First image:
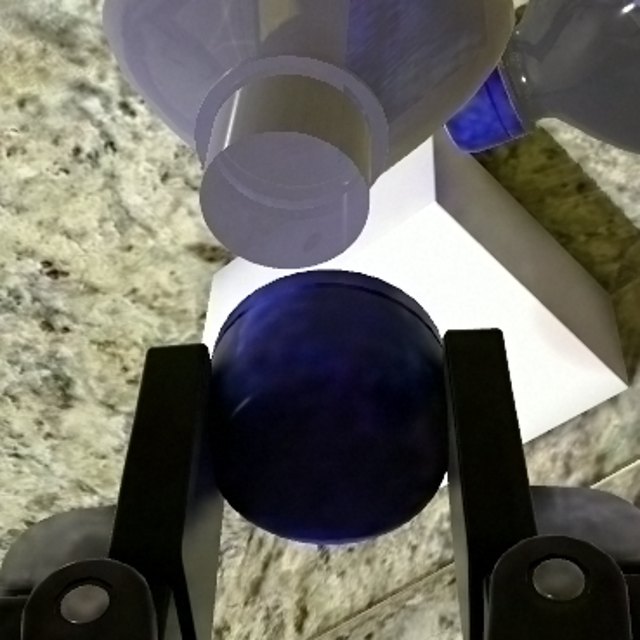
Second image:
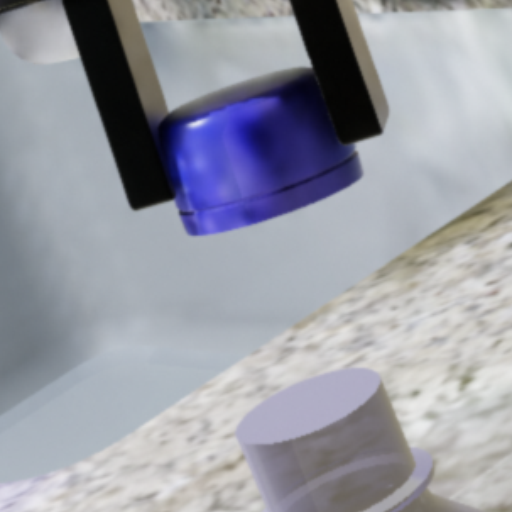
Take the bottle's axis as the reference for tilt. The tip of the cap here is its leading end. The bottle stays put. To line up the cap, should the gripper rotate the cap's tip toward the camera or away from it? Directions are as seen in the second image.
Rotate the tip 8° away from the camera.

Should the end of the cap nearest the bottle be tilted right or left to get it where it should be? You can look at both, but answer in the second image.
right

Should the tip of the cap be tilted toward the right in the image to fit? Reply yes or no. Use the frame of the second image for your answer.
yes

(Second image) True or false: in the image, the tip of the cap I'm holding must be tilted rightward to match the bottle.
True

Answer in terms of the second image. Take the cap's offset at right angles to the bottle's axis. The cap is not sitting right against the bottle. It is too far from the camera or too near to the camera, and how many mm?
Too near to the camera, by 2.4 mm.

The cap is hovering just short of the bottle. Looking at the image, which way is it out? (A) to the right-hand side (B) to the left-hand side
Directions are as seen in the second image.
A

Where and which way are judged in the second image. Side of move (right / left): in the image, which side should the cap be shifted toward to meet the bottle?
Left
